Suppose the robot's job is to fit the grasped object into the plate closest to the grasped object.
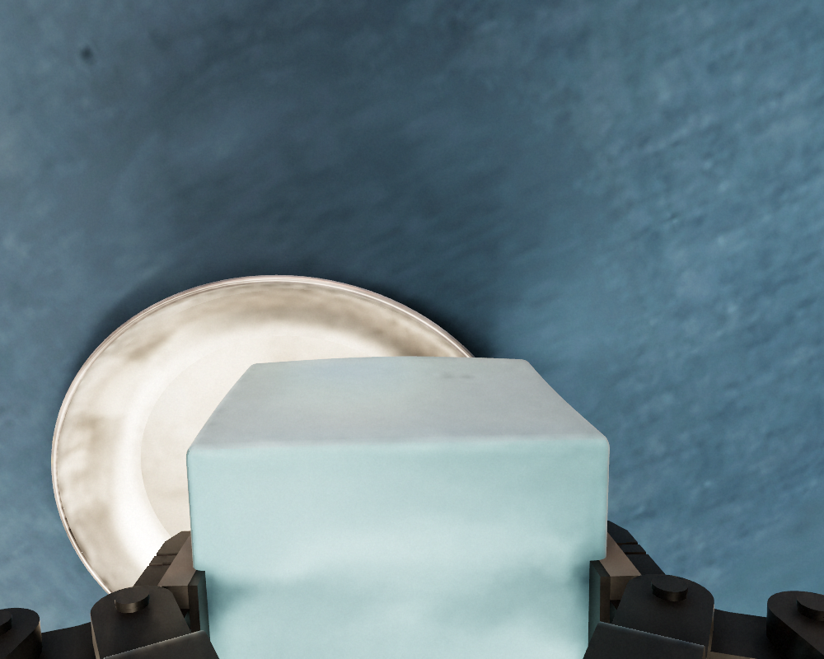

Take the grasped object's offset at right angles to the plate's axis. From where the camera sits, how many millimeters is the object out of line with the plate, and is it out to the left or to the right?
28 mm, to the right

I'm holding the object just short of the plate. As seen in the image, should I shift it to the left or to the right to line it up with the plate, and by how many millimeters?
To the left, 28 mm

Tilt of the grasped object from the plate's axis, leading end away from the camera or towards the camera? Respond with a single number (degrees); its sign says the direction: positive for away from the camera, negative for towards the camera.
15

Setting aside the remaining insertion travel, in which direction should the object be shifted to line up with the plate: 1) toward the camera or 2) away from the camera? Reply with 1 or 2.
2

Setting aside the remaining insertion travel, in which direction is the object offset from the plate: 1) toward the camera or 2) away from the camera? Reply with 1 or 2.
1

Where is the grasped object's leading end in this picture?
[394, 484]

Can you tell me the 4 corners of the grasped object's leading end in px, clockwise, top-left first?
[250, 359], [532, 351], [530, 603], [263, 609]

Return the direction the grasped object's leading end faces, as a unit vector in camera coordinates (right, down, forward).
[0.00, -0.15, 0.99]

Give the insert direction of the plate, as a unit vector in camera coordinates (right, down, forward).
[0.02, -0.40, 0.92]

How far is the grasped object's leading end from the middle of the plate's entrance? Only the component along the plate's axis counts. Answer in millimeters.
12 mm

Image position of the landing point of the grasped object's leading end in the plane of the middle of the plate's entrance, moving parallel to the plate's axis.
[393, 459]

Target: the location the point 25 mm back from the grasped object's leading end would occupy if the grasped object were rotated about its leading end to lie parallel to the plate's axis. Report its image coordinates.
[395, 548]
